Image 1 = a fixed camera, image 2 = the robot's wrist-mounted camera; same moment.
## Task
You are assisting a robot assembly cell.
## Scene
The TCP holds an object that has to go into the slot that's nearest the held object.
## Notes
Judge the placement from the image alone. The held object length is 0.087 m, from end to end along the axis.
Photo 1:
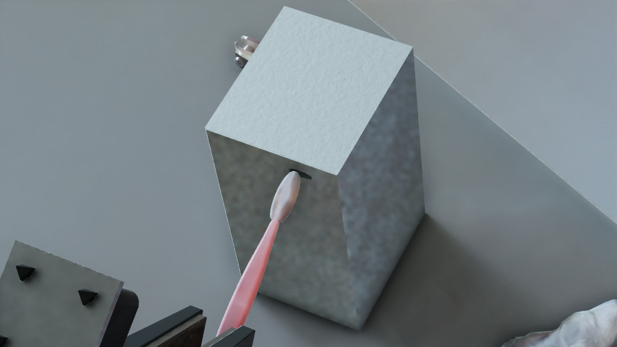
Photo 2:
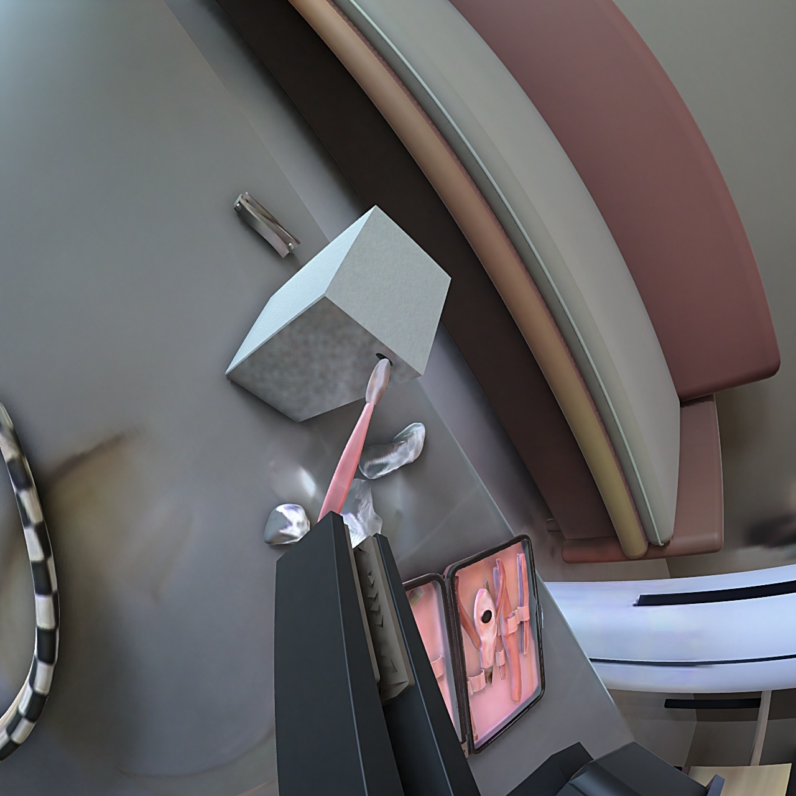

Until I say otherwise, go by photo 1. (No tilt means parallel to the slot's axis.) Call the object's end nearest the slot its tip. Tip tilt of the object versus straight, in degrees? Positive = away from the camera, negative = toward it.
-7°

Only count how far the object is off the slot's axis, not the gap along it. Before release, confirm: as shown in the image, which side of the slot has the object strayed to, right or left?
Left

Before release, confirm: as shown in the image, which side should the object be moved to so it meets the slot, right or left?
Right

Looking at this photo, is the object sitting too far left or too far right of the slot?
It's sitting too far left.

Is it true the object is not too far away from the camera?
Yes

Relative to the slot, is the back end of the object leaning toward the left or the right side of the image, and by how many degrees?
Toward the right side, 8 degrees

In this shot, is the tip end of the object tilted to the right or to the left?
It's tilted to the left.

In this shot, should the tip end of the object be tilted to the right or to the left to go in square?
It should be tilted to the right.
